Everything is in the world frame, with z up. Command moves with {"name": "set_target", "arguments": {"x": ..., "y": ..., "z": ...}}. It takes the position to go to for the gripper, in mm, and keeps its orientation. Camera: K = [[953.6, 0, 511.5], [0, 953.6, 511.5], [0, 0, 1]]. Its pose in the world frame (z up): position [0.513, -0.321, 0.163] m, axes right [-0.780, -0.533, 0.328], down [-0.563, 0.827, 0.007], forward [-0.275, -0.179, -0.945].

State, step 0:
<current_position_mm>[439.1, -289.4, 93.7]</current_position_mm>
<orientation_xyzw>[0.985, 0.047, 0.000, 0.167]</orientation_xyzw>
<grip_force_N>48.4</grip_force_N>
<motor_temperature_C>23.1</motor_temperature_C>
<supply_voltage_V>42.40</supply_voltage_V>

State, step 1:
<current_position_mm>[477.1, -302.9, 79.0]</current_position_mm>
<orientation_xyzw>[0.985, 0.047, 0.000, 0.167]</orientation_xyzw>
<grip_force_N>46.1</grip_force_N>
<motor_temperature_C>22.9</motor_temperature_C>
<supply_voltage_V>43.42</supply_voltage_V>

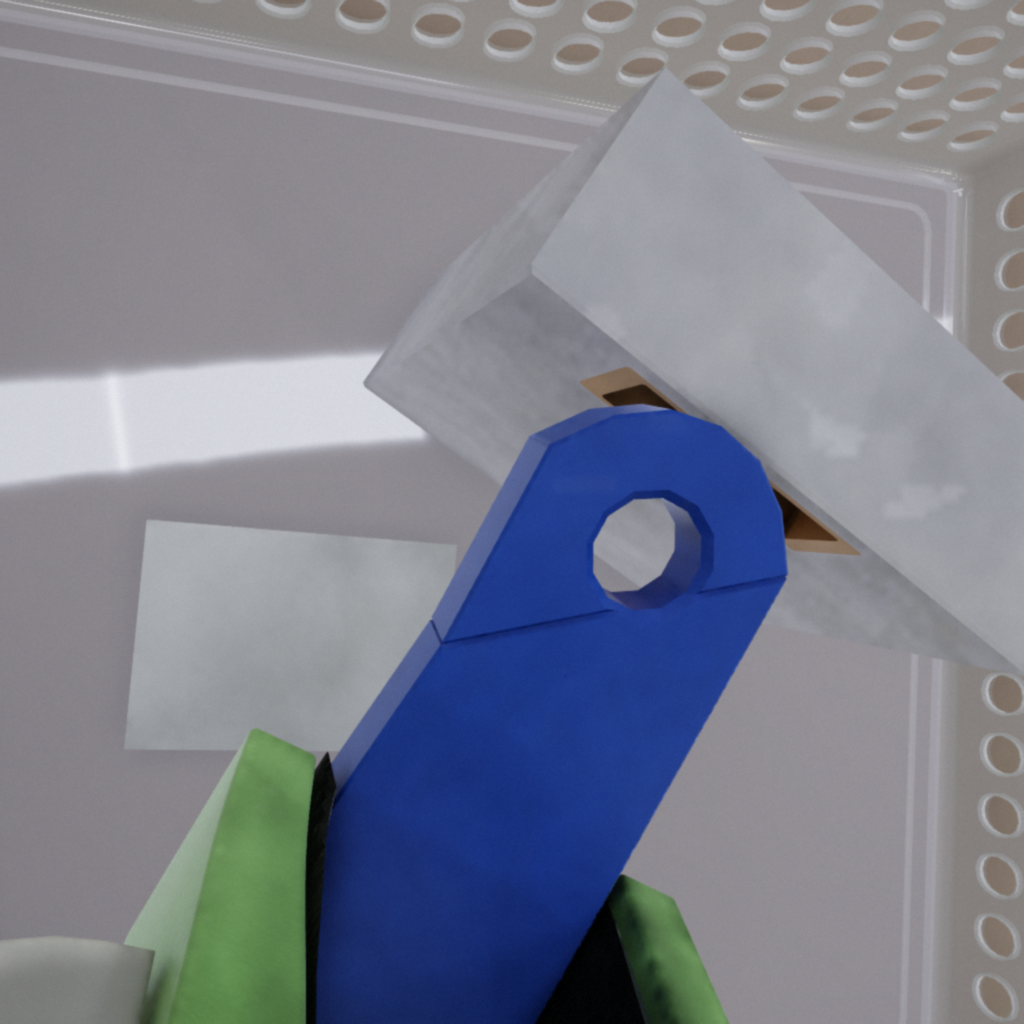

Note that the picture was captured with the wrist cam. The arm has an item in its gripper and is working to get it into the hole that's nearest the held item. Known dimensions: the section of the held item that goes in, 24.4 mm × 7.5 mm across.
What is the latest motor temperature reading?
22.9 C

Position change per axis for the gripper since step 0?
[38.0, -13.5, -14.7]

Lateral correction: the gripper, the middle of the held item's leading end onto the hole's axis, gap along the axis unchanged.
{"name": "set_target", "arguments": {"x": 467.0, "y": -302.9, "z": 63.9}}
